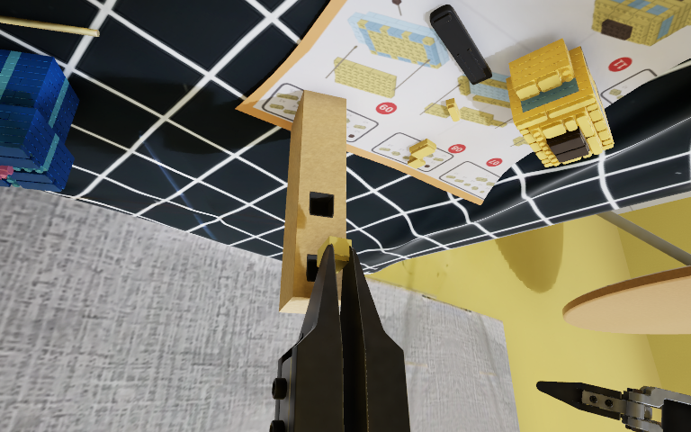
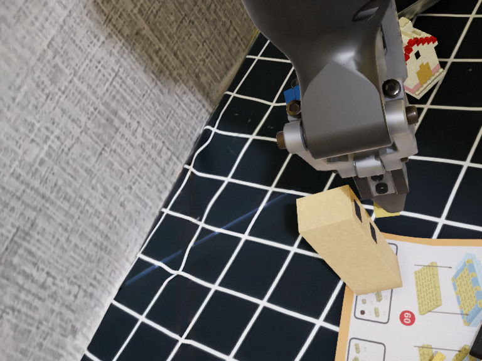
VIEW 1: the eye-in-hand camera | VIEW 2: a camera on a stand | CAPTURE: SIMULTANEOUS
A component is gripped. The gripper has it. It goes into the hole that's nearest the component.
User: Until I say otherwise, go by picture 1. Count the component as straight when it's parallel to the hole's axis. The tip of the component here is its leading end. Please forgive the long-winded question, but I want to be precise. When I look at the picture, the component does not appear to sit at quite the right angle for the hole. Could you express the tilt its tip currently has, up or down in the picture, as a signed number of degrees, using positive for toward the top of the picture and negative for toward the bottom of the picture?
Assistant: -7°
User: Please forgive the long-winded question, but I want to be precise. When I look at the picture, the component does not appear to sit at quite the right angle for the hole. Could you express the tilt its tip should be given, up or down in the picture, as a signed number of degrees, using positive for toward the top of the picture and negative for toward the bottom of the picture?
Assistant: +7°
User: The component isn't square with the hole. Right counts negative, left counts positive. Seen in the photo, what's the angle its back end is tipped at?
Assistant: -6°
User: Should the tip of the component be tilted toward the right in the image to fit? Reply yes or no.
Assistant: yes
